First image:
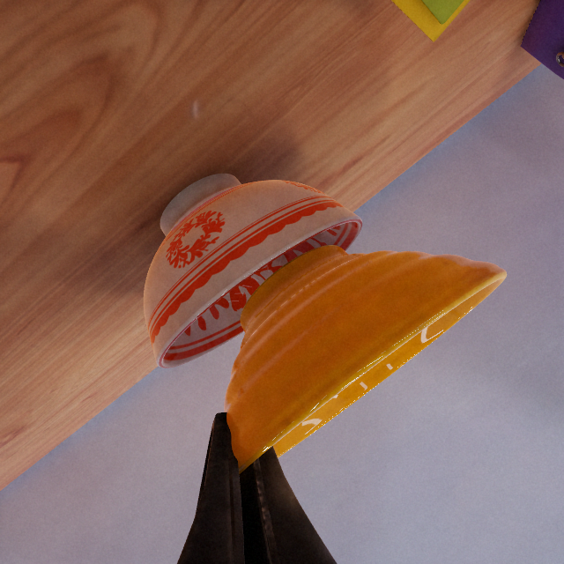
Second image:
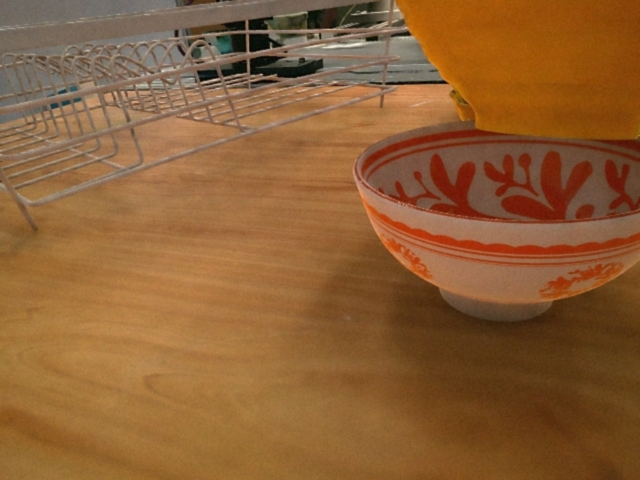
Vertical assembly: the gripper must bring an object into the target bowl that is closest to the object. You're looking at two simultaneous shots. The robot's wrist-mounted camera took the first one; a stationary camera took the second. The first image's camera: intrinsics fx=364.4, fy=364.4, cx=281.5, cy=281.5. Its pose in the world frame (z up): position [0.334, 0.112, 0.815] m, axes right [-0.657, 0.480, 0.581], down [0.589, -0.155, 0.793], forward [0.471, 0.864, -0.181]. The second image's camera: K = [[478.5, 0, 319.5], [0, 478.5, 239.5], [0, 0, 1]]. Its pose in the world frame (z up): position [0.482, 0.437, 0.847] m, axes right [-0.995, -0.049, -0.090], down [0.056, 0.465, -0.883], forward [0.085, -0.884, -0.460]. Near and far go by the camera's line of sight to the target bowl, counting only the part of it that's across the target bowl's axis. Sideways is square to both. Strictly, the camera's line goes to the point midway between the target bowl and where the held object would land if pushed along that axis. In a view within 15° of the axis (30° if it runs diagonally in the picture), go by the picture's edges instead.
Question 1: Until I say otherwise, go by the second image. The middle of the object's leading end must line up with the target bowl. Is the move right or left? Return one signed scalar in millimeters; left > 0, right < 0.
14.7
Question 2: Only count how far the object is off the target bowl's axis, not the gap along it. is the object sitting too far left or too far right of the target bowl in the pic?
too far right
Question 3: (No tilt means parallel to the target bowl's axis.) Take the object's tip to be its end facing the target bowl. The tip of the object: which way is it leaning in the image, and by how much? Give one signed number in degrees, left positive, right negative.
2.7°
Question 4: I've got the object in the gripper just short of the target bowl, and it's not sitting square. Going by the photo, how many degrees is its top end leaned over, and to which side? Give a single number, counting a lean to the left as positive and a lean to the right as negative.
-2.7°
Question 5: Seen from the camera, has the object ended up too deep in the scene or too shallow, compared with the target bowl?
Too deep
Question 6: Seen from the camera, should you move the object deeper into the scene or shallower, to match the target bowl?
Shallower
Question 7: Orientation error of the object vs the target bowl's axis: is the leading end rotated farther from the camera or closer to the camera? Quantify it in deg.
12.0° closer
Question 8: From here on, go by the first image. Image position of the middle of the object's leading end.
(293, 290)
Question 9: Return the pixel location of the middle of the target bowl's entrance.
(266, 298)
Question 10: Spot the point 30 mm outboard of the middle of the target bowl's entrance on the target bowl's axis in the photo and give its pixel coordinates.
(303, 349)
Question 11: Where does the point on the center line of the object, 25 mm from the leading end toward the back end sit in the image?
(328, 334)
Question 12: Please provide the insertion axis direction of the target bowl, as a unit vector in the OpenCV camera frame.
[-0.58, -0.79, 0.18]
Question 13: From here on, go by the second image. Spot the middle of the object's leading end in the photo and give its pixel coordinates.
(551, 132)
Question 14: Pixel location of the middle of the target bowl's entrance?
(506, 157)
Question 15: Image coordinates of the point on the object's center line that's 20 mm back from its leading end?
(561, 76)
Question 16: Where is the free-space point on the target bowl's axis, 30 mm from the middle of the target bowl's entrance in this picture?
(514, 74)
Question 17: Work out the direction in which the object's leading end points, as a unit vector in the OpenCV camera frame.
[-0.04, 0.95, 0.30]
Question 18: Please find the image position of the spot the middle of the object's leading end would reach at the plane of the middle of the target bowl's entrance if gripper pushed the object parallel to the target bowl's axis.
(549, 149)
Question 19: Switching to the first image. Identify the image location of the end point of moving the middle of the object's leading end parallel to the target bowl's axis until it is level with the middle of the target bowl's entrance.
(285, 278)
